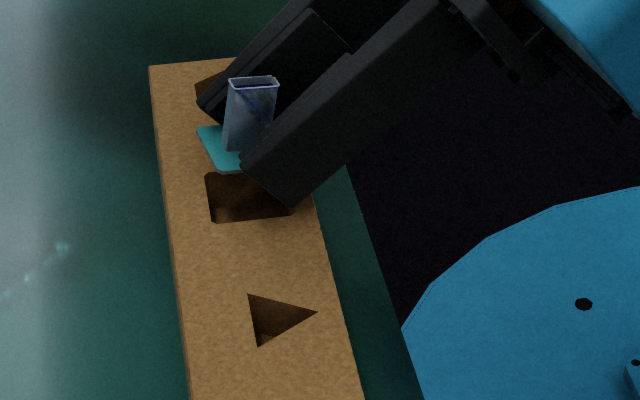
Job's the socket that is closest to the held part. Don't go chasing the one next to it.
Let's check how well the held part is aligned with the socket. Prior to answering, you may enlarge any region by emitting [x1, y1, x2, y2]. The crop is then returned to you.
[150, 20, 400, 270]
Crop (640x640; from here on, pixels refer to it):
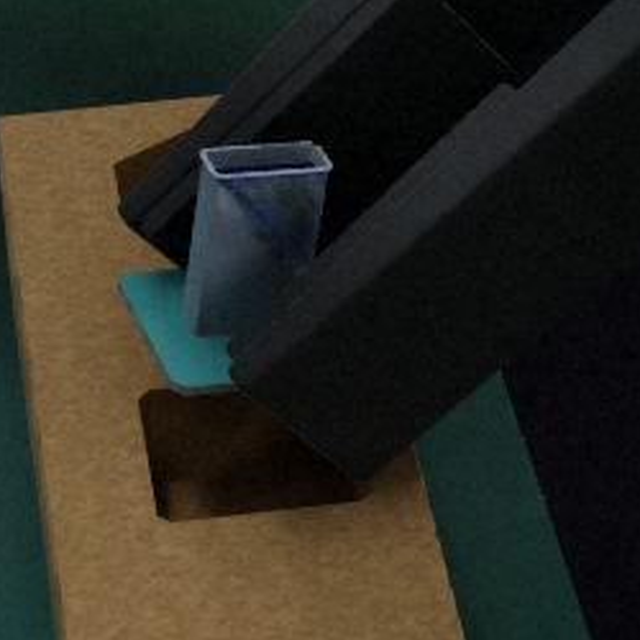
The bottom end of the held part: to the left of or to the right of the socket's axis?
left
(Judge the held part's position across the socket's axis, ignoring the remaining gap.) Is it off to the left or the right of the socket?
left
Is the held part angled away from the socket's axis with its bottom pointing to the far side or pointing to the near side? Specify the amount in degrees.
near side, 4°
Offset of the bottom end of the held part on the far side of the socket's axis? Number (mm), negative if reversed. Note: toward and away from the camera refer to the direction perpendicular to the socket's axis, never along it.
+3.1
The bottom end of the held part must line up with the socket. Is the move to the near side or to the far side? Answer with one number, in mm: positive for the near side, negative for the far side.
+3.1
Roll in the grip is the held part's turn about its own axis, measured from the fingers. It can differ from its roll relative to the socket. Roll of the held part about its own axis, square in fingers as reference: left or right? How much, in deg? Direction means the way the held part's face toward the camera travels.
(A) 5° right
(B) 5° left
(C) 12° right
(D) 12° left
B
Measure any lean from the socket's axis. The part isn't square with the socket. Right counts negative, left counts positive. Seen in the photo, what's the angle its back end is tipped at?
-9°
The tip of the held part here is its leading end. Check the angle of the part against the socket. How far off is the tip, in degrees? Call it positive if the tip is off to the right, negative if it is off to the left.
-9°
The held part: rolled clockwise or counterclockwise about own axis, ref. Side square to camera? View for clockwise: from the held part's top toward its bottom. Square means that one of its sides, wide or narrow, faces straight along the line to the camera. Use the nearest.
counterclockwise
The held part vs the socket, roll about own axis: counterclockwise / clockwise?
counterclockwise
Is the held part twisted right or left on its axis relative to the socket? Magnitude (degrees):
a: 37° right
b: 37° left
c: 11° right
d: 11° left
c
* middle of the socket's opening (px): (253, 444)
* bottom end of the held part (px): (240, 340)
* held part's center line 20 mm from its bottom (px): (262, 184)
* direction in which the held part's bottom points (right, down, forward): [-0.15, 0.80, 0.58]
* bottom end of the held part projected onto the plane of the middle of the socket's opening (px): (244, 426)
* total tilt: 10°
